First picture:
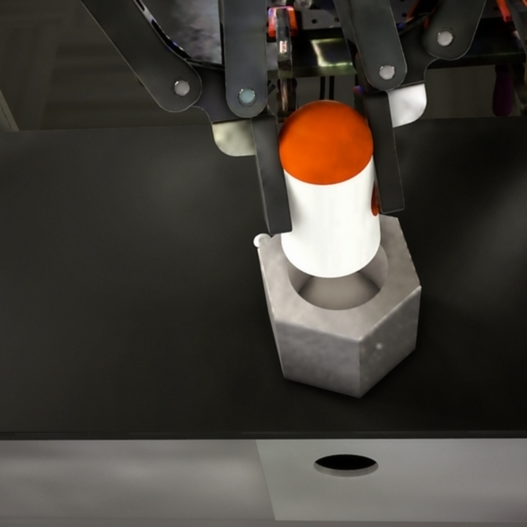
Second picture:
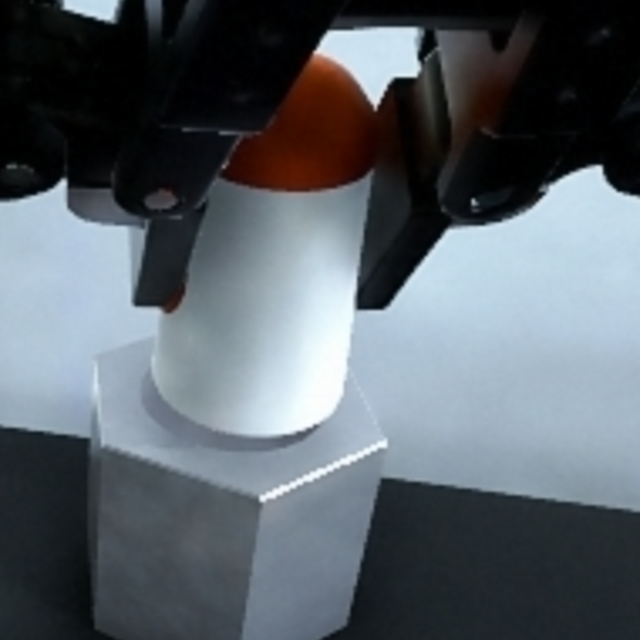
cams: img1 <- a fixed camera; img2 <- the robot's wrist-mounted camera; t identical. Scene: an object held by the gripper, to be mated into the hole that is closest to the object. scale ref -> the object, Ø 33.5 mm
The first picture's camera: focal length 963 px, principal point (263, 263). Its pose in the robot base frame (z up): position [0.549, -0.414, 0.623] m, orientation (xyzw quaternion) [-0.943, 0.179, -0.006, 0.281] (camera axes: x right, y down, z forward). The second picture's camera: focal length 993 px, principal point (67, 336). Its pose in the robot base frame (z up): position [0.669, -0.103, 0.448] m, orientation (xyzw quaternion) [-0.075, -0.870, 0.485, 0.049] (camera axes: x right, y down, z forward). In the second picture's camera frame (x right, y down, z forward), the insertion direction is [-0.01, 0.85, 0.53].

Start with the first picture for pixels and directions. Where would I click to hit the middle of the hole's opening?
(337, 266)
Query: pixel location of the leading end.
(330, 238)
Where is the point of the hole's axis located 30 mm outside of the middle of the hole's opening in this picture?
(335, 216)
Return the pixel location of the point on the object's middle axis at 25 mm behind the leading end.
(327, 191)
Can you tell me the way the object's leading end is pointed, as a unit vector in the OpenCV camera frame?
[0.10, 0.59, 0.80]
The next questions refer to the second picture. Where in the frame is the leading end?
(245, 377)
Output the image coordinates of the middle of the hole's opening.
(231, 395)
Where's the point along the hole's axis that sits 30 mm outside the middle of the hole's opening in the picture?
(248, 252)
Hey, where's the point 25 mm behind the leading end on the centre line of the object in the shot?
(262, 257)
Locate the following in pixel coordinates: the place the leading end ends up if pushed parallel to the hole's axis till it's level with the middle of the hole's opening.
(240, 414)
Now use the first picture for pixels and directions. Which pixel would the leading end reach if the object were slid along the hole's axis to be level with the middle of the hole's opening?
(331, 252)
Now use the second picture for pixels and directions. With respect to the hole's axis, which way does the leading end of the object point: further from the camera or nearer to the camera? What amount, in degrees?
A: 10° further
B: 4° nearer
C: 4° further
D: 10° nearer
C
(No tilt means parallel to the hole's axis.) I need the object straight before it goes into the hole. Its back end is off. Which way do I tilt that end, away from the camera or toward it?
Away from the camera.
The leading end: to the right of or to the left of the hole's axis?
Right
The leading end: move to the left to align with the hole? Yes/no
Yes
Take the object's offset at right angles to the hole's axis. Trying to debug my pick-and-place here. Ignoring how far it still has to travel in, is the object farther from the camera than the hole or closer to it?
Closer
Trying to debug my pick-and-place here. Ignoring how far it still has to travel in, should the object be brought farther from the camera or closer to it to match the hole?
Farther
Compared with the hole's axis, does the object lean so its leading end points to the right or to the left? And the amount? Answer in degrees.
1° left
